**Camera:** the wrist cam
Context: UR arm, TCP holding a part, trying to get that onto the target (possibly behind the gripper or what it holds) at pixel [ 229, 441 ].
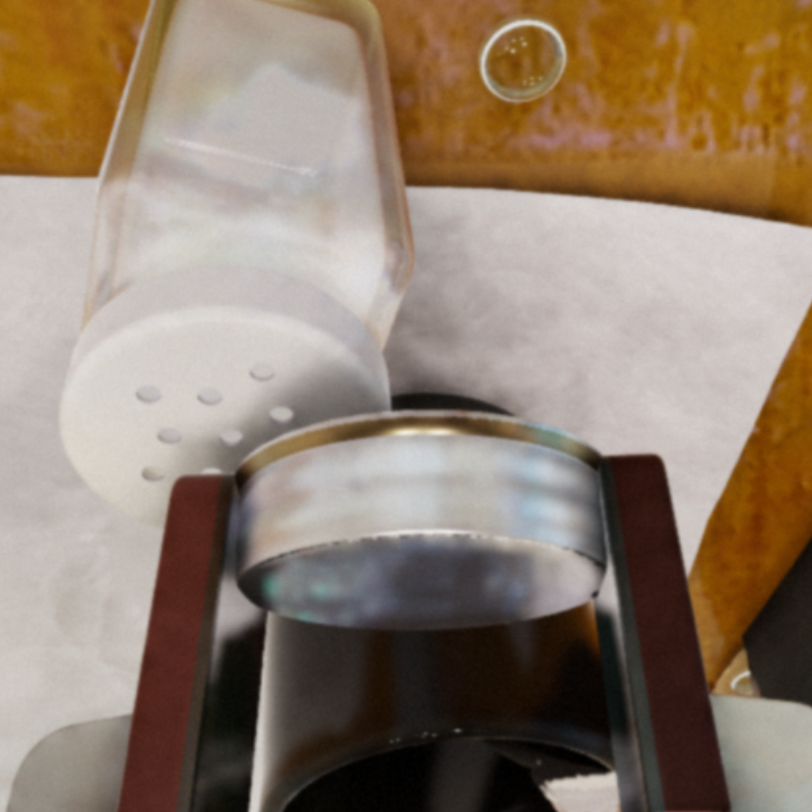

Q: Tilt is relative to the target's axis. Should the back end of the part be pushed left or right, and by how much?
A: Right, 2°
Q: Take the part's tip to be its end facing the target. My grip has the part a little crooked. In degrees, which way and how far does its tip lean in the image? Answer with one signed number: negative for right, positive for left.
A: -2°
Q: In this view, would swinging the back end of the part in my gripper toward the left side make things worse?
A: Yes
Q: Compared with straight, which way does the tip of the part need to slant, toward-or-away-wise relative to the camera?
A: Away from the camera
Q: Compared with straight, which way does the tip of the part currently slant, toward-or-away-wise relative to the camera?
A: Toward the camera
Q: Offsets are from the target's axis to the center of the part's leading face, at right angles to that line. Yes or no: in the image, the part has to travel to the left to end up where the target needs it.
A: Yes
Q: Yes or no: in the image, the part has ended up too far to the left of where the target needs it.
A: No
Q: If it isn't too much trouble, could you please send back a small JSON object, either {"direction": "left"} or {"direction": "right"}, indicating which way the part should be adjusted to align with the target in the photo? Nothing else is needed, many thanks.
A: {"direction": "left"}
